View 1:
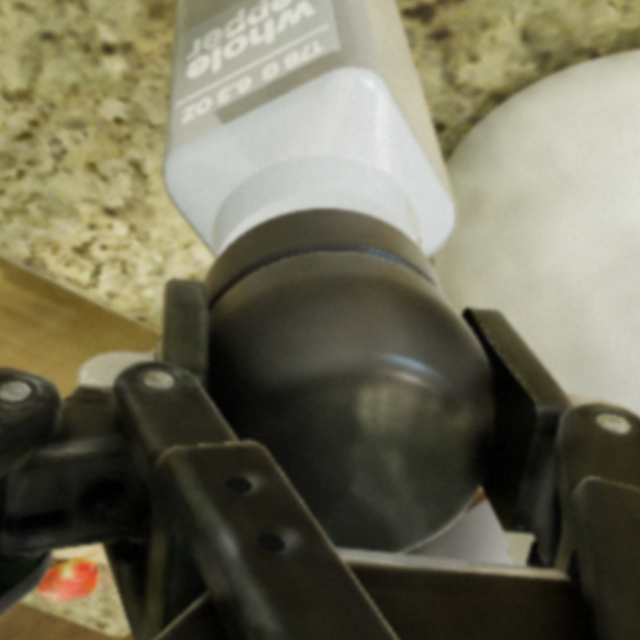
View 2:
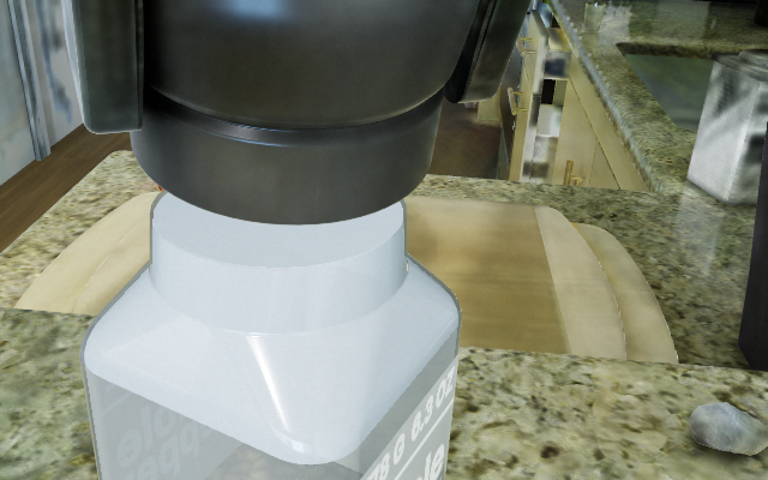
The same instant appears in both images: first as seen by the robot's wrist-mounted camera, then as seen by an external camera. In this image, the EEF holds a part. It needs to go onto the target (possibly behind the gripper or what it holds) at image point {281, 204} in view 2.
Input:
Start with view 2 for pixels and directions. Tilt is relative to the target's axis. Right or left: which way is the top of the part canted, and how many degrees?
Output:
Right, 3 degrees
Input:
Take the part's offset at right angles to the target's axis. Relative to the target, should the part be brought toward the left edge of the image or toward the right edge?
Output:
It should be brought toward the left edge.
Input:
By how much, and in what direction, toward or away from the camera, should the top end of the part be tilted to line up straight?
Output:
9° away from the camera
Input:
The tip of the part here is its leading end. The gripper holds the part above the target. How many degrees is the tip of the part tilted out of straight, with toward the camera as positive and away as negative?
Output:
-9°
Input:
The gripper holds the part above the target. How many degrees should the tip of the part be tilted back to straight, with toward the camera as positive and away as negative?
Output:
+9°
